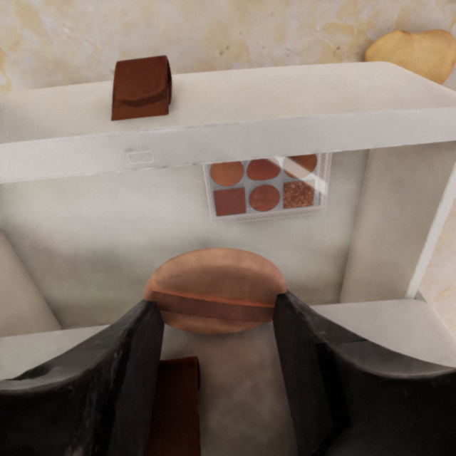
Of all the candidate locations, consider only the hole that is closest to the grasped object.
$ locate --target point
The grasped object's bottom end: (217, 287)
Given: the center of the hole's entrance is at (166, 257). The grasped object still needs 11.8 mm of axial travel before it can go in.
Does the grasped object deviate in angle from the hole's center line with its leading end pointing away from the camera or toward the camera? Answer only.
toward

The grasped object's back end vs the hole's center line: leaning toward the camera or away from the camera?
away

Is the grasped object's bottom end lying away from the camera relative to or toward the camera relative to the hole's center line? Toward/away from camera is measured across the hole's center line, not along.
away

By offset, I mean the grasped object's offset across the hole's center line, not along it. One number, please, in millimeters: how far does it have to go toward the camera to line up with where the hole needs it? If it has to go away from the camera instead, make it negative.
+5.8 mm

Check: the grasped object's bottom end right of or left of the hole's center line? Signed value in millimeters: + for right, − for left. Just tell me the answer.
22.1

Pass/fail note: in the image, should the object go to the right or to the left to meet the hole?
To the left

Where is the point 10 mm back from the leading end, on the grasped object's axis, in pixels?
(217, 308)

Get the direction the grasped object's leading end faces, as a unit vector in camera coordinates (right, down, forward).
[-0.05, -0.75, 0.66]

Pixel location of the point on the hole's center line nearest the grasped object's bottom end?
(164, 276)

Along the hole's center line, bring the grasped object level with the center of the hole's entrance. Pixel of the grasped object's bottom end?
(216, 267)
